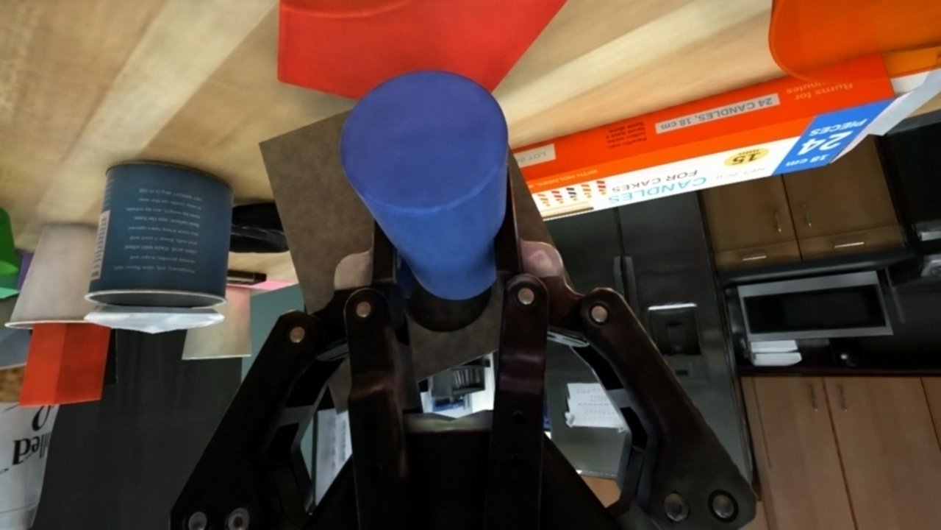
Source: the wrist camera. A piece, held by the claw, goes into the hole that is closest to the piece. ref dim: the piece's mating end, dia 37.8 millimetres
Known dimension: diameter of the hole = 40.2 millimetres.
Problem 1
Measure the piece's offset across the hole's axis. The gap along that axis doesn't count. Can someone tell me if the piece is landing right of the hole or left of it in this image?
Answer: It's landing right of it.
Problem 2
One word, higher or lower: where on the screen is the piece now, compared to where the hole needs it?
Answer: higher
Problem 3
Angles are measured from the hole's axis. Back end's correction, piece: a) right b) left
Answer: a
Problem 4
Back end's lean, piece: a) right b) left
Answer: b
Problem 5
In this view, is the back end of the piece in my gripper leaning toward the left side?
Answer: Yes
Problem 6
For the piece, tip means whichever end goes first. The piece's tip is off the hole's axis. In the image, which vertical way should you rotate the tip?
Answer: Up
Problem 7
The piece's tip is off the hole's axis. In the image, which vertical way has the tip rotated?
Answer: Down
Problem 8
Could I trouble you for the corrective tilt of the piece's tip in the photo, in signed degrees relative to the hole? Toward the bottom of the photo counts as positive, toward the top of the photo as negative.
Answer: -6.1°
